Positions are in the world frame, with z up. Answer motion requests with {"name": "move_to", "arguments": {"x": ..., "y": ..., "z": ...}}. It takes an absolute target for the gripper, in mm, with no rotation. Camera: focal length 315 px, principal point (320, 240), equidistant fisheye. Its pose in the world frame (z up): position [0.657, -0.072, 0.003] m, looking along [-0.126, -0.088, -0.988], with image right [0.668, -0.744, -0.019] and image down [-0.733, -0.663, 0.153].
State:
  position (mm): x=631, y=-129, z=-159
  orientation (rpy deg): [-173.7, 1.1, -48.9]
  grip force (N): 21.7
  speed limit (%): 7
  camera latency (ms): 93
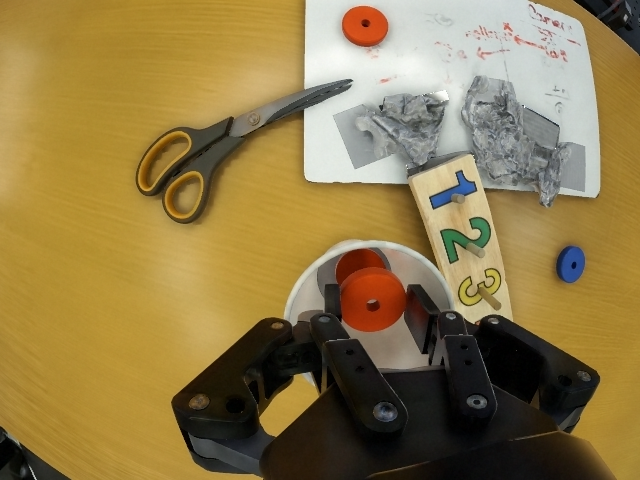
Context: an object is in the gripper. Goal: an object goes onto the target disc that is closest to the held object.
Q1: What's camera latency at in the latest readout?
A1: 93 ms

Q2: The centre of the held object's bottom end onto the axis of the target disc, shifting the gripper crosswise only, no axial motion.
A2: {"name": "move_to", "arguments": {"x": 630, "y": -131, "z": -159}}
